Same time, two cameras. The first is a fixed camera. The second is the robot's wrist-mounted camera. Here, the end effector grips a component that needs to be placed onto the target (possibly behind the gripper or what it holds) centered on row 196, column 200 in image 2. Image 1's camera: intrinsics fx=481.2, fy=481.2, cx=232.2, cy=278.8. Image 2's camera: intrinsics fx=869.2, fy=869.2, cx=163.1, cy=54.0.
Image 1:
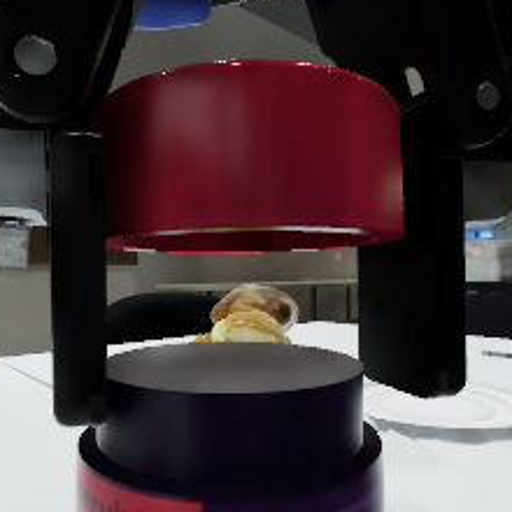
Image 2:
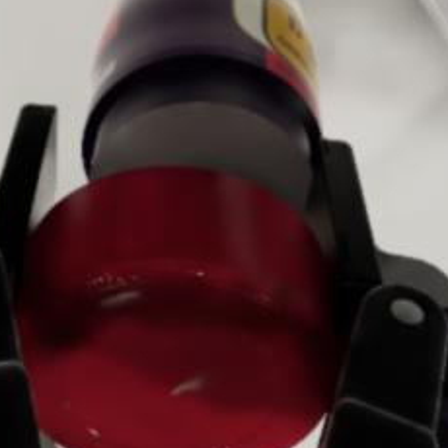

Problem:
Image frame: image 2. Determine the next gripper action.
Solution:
Move the component 3.9 mm right and 2.6 mm toward the camera. Then slide it straight on.
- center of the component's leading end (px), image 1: (246, 243)
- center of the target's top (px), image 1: (230, 360)
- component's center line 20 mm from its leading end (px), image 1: (244, 126)
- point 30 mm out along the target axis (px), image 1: (230, 175)
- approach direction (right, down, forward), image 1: [0.00, 1.00, 0.02]
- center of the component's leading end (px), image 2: (174, 280)
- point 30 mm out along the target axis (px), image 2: (197, 321)
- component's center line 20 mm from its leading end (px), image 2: (169, 382)
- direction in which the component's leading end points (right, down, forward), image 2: [0.05, -0.53, 0.84]
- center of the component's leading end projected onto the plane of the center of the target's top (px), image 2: (179, 205)
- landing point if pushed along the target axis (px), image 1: (246, 355)

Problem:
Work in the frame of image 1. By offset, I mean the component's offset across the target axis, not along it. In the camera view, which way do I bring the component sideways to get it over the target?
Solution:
To the left

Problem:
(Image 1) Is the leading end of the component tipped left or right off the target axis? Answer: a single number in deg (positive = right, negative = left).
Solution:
1

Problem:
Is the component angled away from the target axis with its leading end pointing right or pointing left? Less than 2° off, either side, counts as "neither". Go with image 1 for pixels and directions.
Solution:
neither
